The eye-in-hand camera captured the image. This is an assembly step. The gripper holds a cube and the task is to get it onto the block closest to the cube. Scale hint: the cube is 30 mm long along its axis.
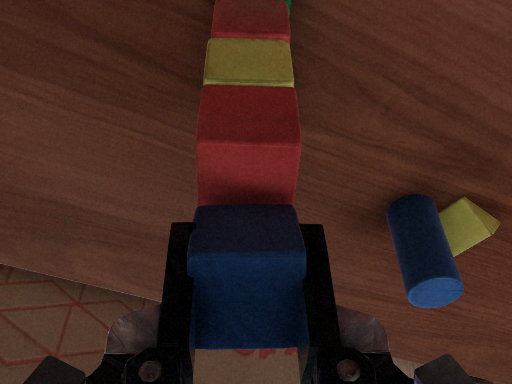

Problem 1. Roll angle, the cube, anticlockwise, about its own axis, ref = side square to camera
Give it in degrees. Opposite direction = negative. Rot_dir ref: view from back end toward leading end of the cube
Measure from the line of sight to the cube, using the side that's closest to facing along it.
-1
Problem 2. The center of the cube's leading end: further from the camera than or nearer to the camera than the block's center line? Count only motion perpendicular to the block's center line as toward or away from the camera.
further
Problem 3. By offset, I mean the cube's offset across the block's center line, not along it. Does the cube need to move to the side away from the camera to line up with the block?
No
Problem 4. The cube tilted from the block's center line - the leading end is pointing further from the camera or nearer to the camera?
further
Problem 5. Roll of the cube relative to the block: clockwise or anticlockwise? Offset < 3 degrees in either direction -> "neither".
neither
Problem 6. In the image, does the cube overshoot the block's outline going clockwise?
No.
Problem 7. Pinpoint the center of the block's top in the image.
(244, 217)
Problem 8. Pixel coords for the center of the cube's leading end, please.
(245, 245)
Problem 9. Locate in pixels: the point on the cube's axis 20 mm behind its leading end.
(245, 281)
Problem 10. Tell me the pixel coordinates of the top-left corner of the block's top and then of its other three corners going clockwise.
(193, 142), (302, 146), (283, 274), (200, 273)
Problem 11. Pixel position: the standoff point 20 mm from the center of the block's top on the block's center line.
(244, 270)
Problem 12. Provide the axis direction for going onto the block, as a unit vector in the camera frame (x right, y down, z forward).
[-0.01, -0.71, 0.70]
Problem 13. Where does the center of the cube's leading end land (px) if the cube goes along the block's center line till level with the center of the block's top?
(245, 226)
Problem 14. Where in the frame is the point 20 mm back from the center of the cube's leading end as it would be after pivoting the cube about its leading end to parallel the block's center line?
(244, 301)
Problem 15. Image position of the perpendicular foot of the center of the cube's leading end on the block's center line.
(244, 236)
